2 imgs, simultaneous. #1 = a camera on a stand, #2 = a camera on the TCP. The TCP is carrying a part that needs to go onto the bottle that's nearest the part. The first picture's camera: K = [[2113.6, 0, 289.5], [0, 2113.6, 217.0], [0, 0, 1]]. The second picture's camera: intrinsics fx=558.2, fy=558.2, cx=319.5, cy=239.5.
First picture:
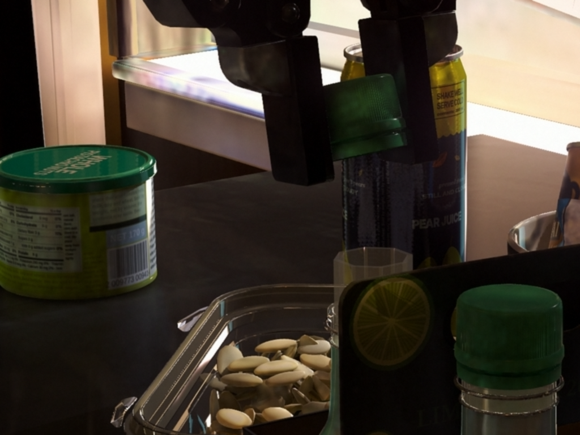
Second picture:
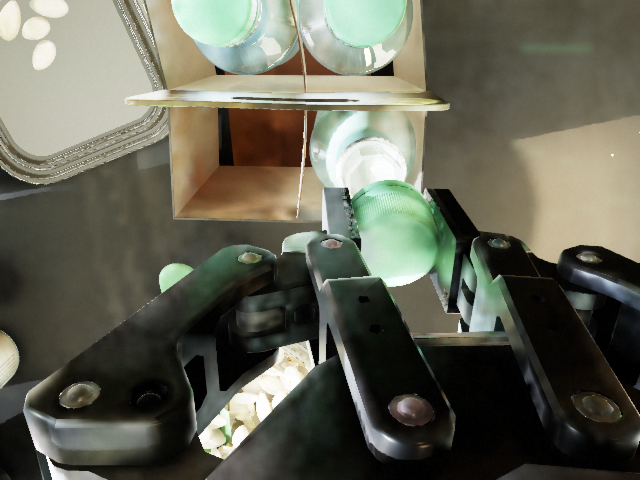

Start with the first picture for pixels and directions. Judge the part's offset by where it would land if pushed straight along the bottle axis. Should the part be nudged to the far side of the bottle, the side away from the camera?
No
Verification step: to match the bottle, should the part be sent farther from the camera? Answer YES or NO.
NO
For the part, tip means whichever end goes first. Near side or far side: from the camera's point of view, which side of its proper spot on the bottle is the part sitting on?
Far side
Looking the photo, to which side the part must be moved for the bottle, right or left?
Right
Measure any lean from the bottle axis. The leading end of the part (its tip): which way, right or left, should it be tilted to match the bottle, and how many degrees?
Left, 11°
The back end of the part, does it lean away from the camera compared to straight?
Yes
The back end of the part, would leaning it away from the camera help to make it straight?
No
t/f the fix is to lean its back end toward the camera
true
